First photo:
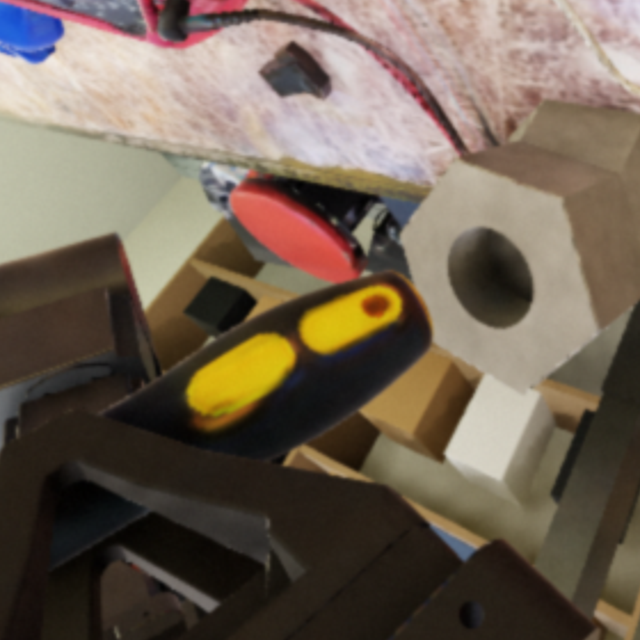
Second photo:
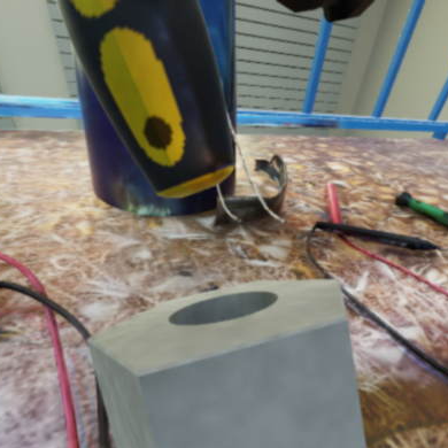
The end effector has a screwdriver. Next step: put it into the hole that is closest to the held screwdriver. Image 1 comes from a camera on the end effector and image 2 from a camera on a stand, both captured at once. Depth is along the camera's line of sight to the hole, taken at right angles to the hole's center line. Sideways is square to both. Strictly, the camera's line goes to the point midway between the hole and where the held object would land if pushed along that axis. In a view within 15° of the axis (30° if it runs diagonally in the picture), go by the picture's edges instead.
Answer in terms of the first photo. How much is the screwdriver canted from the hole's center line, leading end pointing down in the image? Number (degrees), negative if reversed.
-1
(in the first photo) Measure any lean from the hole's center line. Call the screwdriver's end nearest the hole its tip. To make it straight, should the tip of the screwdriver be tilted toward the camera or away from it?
The tip should be tilted 17° away from the camera.
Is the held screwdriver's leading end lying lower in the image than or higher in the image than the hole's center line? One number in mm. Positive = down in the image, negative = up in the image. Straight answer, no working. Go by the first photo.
-2.3
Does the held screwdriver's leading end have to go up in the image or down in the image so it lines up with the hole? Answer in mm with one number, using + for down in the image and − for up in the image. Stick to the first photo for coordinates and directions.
2.3
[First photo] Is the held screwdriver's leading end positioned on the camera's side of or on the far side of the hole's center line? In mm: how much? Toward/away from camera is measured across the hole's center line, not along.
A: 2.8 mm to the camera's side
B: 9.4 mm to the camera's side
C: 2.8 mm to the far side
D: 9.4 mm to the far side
A
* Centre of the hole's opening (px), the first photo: [488, 278]
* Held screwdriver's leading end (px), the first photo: [414, 307]
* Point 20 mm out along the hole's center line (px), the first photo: [447, 299]
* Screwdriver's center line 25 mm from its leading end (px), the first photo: [332, 351]
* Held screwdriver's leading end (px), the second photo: [200, 190]
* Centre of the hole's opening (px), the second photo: [223, 305]
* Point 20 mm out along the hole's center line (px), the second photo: [210, 240]
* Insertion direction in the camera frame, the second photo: [0.19, 0.97, 0.13]
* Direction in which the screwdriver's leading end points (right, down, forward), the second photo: [0.32, 0.87, 0.36]
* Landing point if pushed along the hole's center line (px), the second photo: [223, 303]
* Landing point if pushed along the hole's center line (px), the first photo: [490, 268]
